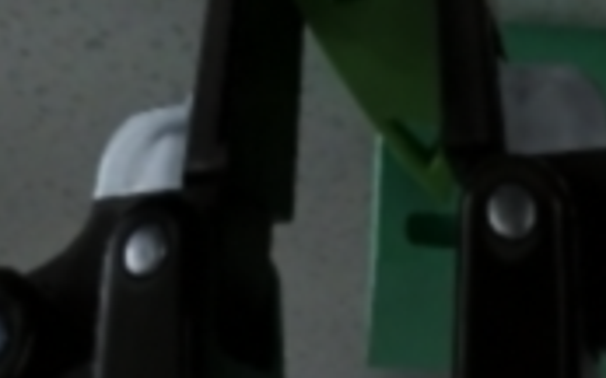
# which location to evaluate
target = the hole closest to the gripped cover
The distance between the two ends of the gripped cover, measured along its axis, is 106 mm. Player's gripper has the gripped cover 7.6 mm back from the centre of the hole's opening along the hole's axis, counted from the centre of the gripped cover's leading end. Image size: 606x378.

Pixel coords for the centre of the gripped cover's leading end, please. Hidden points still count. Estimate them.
(444, 194)
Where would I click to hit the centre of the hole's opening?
(445, 230)
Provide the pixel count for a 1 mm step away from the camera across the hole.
5.4
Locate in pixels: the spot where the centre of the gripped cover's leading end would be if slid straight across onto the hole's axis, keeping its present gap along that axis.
(449, 208)
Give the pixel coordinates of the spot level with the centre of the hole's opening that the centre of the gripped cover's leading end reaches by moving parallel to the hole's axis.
(441, 217)
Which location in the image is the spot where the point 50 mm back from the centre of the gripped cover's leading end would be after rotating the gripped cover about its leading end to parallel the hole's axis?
(469, 14)
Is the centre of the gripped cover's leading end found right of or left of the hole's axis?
left
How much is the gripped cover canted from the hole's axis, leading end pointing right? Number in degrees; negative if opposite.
13
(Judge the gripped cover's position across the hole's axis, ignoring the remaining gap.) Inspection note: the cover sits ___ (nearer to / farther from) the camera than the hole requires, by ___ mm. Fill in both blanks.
Farther from, 2 mm
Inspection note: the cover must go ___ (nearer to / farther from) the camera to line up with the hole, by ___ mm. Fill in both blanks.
Nearer to, 2 mm
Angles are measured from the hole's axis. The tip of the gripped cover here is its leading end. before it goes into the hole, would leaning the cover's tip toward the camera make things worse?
no
